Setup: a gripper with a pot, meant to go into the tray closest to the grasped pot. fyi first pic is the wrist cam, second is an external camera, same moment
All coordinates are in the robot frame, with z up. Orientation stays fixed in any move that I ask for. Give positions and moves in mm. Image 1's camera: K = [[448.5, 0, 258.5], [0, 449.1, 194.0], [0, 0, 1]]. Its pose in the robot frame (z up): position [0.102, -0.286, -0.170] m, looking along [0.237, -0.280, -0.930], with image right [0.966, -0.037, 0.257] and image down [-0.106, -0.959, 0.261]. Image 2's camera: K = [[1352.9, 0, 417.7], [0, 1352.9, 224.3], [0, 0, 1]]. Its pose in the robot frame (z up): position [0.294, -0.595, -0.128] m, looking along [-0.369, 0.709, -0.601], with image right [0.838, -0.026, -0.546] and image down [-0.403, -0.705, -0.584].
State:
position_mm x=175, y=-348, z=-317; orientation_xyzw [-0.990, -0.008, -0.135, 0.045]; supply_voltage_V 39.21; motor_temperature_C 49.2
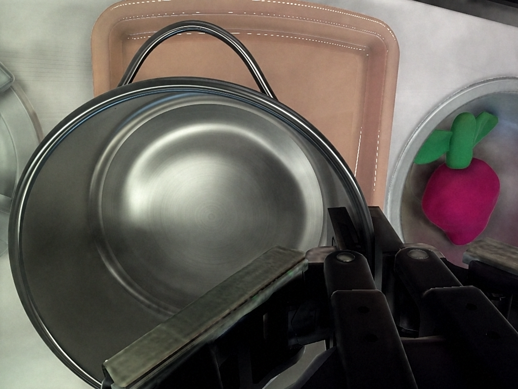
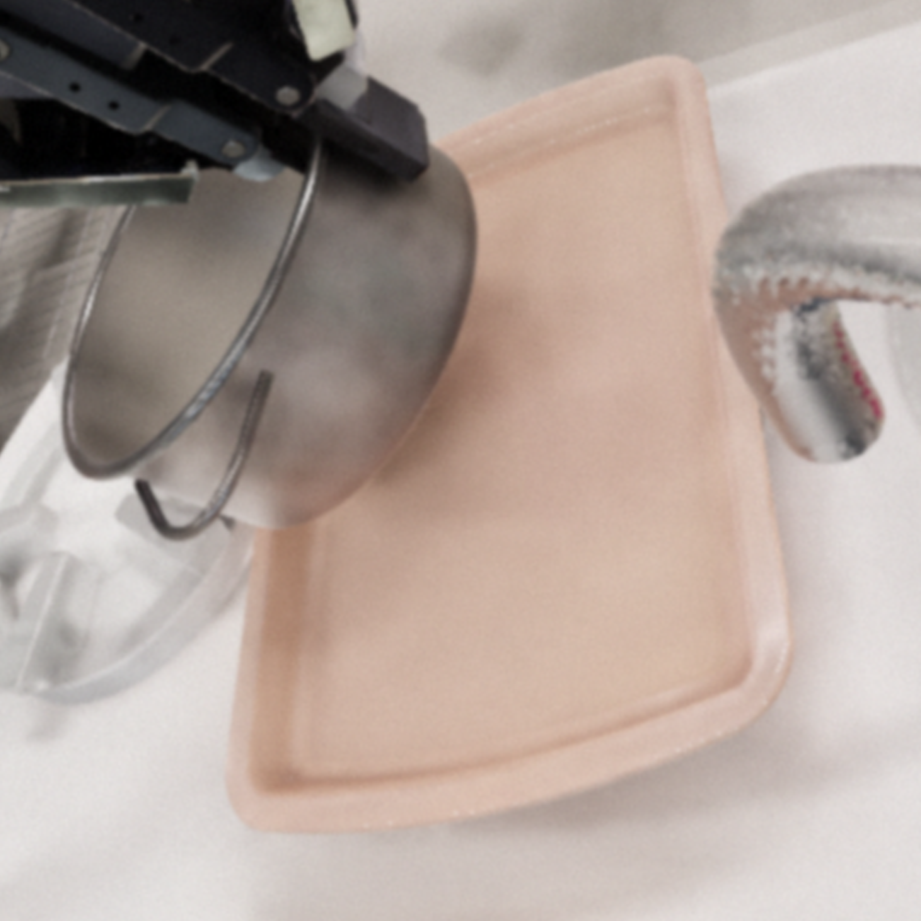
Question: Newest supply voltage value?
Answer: 39.21 V

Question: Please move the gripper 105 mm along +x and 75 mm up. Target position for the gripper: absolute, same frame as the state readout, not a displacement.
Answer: x=280, y=-348, z=-242

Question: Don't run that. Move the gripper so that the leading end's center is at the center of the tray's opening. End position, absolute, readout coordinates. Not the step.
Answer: x=200, y=-364, z=-342
